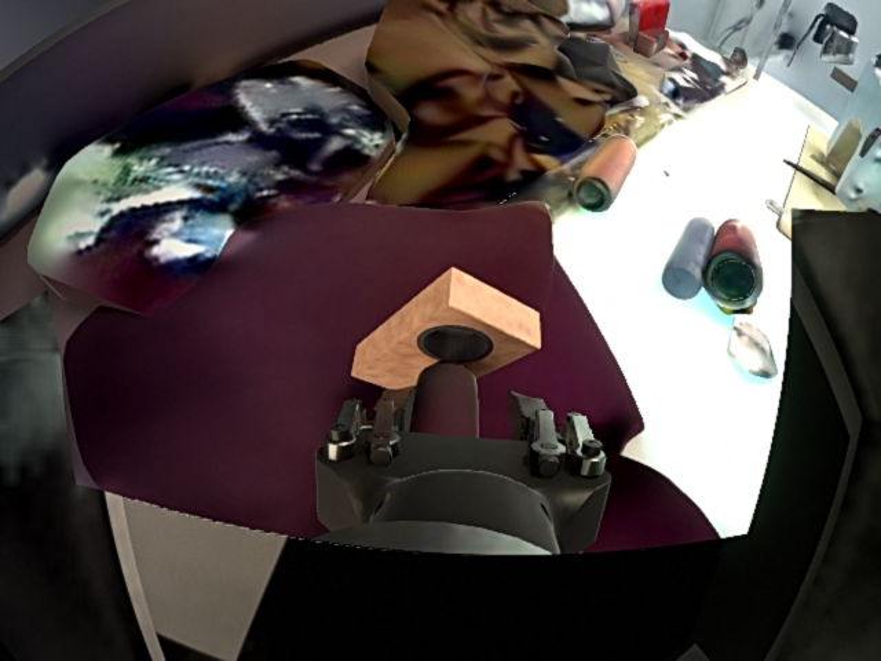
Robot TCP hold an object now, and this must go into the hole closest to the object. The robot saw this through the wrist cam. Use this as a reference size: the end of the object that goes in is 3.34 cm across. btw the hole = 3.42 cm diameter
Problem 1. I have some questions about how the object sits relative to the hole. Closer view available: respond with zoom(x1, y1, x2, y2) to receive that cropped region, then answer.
zoom(330, 280, 520, 470)
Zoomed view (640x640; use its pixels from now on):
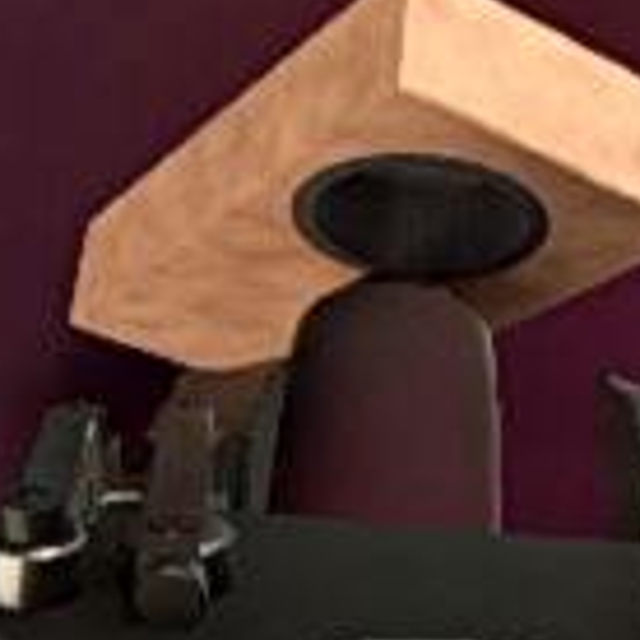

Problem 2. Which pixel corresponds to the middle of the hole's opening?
(419, 222)

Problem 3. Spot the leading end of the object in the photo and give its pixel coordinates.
(397, 301)

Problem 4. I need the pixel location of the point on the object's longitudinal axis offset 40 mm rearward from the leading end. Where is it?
(380, 509)

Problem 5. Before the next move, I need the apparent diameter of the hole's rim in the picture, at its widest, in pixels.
216 px

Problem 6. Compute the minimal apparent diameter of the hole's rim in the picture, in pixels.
105 px

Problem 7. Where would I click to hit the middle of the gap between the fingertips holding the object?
(446, 383)

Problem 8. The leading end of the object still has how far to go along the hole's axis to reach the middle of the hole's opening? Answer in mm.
6.6 mm

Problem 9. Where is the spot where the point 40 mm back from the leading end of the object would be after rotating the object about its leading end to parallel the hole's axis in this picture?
(377, 532)

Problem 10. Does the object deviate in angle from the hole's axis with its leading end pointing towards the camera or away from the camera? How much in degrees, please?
Away, 12.8 deg

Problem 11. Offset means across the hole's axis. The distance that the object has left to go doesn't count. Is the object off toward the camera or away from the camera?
away from the camera

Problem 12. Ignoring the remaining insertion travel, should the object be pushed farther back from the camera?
No.
